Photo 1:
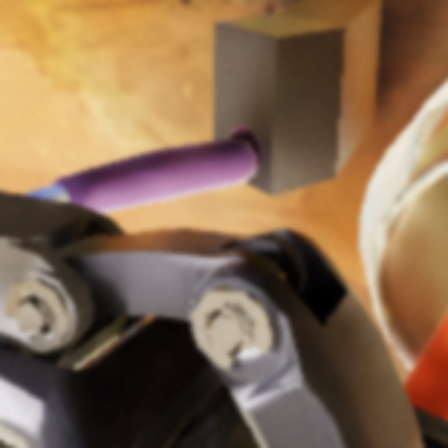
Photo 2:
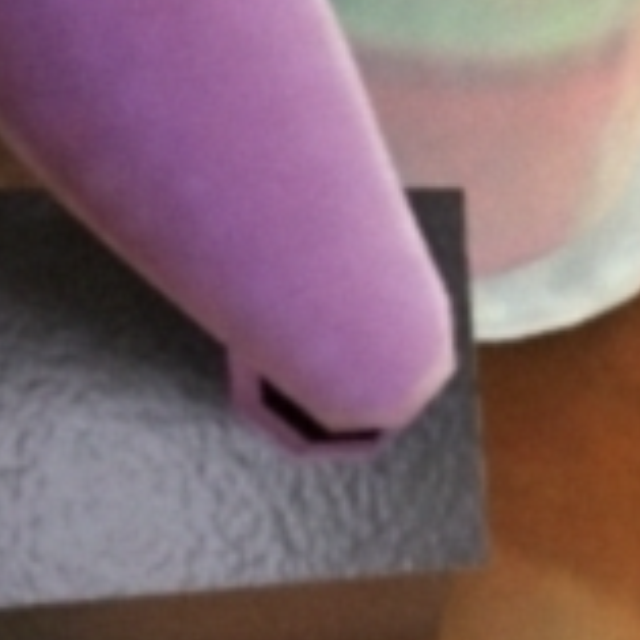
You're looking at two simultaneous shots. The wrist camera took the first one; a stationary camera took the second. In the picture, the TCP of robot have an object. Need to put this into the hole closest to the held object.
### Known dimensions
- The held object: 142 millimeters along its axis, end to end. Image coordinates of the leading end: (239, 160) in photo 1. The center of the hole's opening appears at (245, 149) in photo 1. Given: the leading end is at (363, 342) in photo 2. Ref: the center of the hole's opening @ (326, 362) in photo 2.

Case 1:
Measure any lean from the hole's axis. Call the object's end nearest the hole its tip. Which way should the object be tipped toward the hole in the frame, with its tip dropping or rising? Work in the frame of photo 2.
rising

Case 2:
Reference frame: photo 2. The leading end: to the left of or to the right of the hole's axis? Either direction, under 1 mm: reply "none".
right

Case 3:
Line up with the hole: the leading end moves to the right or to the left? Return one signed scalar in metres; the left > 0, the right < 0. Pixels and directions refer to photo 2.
+0.0025

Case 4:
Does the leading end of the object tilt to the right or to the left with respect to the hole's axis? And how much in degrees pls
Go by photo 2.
10° right

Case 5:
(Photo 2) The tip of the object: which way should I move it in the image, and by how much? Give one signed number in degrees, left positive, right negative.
10°

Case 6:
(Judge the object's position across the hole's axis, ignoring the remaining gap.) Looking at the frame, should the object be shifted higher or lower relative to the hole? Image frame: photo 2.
Lower

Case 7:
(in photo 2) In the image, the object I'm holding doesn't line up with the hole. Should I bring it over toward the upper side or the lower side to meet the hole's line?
lower
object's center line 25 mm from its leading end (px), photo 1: (180, 171)
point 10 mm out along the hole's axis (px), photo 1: (216, 156)
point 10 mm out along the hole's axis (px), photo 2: (319, 357)
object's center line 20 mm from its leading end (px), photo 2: (284, 233)
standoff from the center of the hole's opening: 0.0029 m
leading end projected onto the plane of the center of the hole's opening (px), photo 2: (363, 344)
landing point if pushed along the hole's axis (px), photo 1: (247, 158)

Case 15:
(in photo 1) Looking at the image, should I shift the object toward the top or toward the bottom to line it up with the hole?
Shift it toward the top of the image.

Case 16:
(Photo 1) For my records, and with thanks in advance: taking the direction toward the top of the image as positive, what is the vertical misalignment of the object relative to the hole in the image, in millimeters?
-2.8 mm
